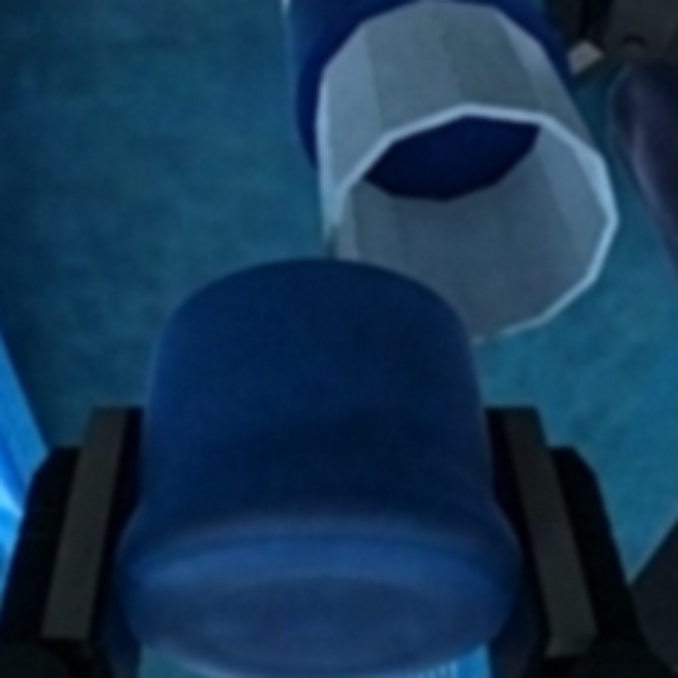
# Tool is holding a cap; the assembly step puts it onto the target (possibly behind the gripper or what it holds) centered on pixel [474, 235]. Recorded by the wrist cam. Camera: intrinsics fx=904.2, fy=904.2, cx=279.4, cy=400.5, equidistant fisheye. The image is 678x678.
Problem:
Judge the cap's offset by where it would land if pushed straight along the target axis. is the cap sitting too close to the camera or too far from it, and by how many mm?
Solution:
too far from the camera, 16.0 mm

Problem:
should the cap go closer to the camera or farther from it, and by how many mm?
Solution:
closer to the camera, 16.0 mm

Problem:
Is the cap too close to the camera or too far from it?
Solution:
Too far

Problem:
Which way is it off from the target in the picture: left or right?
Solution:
Left

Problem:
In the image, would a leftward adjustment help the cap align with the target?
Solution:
No

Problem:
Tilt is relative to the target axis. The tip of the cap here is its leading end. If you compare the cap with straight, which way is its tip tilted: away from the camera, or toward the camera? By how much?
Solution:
Toward the camera, 6 degrees
